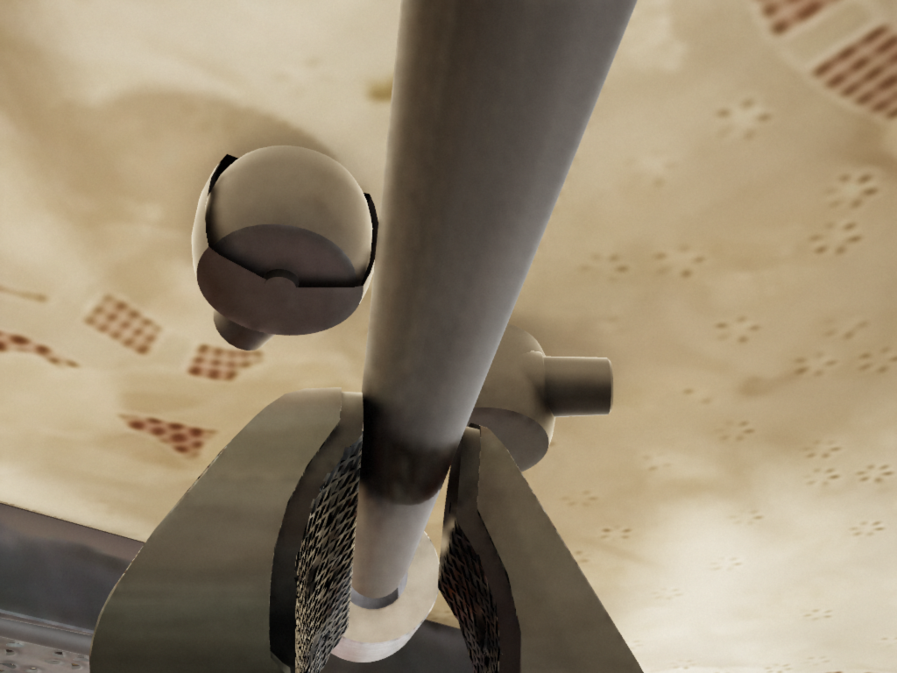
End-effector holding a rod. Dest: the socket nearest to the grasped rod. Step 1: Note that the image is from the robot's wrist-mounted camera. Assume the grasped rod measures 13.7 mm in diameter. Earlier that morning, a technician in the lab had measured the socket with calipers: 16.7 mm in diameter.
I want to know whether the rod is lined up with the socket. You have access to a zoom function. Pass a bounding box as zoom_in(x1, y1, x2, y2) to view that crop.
zoom_in(280, 500, 440, 660)
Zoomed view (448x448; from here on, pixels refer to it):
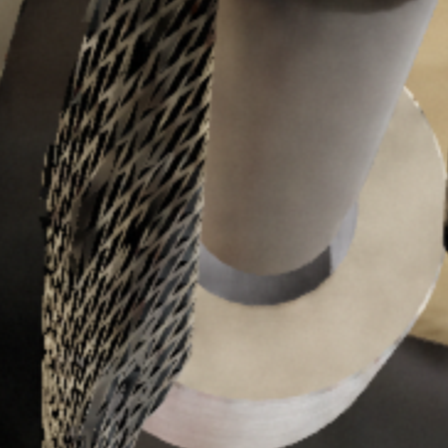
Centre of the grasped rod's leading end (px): (266,193)
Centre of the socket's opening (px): (260,205)
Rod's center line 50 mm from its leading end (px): (303,41)
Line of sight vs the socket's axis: 10 deg
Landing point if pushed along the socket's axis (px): (251,235)
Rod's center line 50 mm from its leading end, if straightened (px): (315,49)

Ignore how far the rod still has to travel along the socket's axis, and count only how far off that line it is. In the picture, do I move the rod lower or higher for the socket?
Move it higher in the picture.

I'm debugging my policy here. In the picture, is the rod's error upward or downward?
Downward
